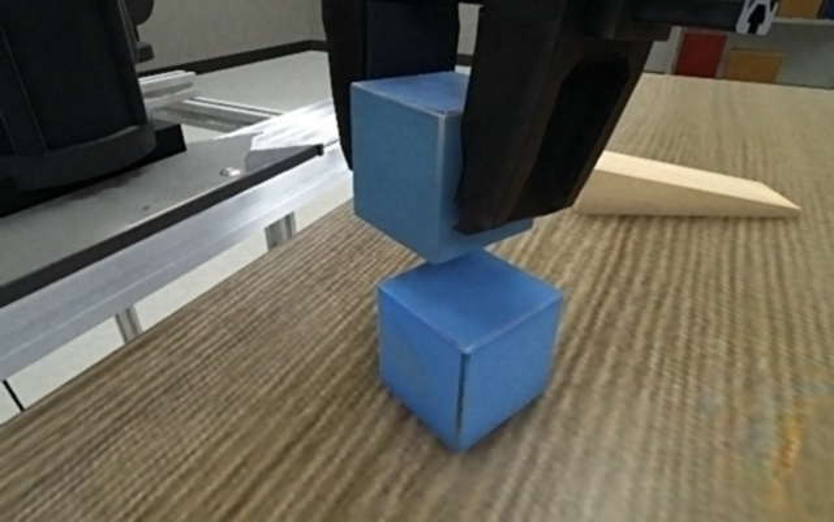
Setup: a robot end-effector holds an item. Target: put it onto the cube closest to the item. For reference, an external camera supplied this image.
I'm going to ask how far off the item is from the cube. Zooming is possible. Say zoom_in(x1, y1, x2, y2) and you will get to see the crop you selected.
zoom_in(240, 0, 610, 370)
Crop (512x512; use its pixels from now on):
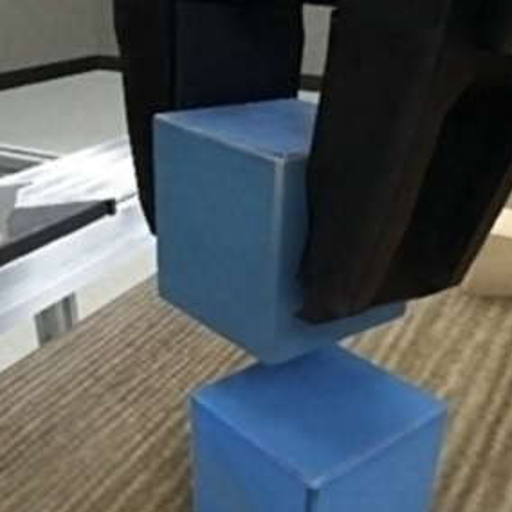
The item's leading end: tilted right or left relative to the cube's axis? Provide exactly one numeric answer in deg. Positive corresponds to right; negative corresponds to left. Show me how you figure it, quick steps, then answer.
Leading end at (279, 306)
20 mm back along its center line: (287, 187)
If it were straight, that would be at (284, 187)
The difference has a component of 3.2 px right
At about 6.64 px/mm, that's 3.2 / 6.64 = 0.5 mm
Its back end leans asin(0.5 / 20) = 1° that way, so its leading end points left
So: -1
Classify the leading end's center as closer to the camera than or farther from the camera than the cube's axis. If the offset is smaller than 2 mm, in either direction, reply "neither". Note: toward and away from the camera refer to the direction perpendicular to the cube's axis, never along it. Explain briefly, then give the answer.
Leading end at (279, 306), cube at (316, 397)
Gap along the axis ≈ 9.3 mm
Pushed straight on, it lands at (277, 355)
Its miss has a component of 39.6 px farther from the camera
Scale that way ≈ 3.24 px/mm
Offset = 39.6 / 3.24 = 12.2 mm
So: Farther
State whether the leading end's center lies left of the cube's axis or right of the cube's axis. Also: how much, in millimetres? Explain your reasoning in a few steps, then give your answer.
Leading end at (279, 306), cube at (316, 397)
Gap along the axis ≈ 9.3 mm
Pushed straight on, it lands at (277, 355)
Its miss has a component of 41.1 px left
Scale that way ≈ 6.1 px/mm
Offset = 41.1 / 6.1 = 6.7 mm
So: 6.7 mm left
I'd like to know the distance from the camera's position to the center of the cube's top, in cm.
11.0 cm
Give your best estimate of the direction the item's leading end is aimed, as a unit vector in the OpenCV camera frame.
[-0.04, 0.86, 0.50]
